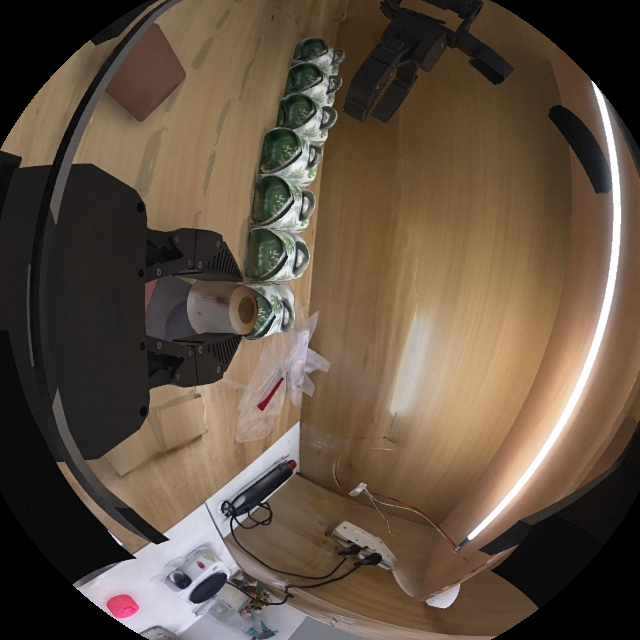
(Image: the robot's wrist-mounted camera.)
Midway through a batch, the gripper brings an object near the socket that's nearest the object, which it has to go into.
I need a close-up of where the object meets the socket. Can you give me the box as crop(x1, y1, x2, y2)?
crop(100, 150, 300, 350)
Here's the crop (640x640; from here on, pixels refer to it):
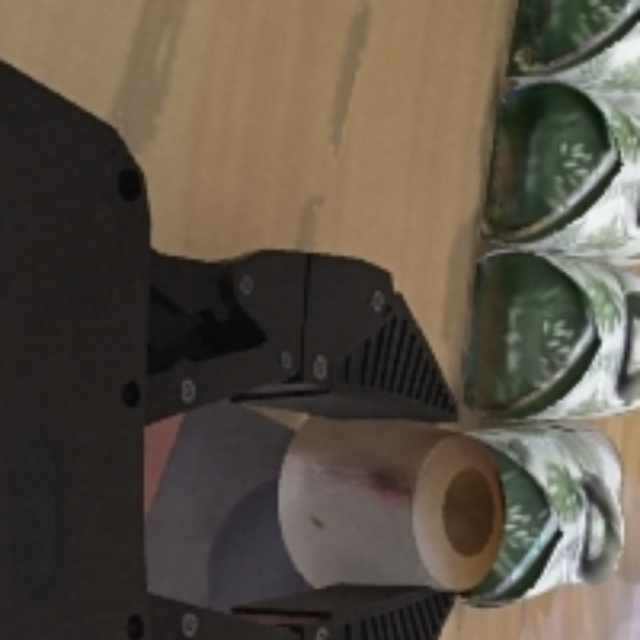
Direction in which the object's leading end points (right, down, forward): [-0.94, -0.03, 0.33]

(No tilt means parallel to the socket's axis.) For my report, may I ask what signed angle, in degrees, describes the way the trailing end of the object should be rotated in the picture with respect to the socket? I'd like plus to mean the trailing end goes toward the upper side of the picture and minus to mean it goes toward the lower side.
-13°

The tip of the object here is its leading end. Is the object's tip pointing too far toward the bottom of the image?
Yes
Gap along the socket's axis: 21 mm
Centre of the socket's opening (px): (286, 568)

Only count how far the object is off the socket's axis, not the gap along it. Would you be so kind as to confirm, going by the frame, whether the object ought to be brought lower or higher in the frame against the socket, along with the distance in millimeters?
Lower, 25 mm
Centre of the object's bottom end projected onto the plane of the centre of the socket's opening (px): (305, 486)

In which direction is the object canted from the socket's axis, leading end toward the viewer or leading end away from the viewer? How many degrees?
4 degrees toward
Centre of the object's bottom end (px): (346, 499)
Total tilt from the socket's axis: 14 degrees
